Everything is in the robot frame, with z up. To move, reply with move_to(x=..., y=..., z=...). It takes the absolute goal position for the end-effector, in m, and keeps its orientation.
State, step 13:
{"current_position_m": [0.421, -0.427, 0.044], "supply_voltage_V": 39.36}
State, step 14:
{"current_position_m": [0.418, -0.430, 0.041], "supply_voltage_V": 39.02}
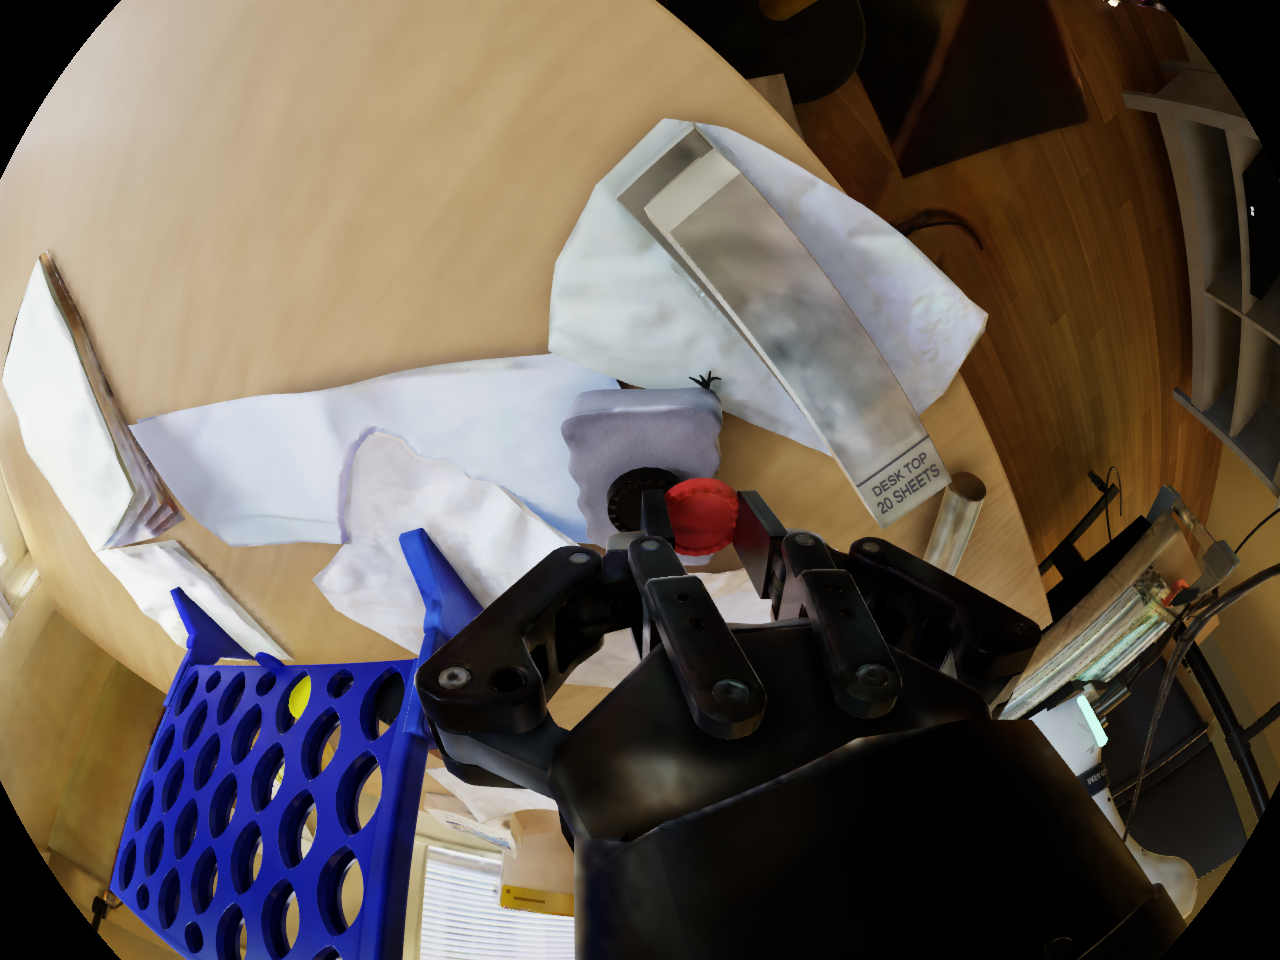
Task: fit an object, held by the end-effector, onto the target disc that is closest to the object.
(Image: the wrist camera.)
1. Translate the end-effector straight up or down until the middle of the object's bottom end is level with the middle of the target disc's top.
move_to(x=0.418, y=-0.430, z=0.036)
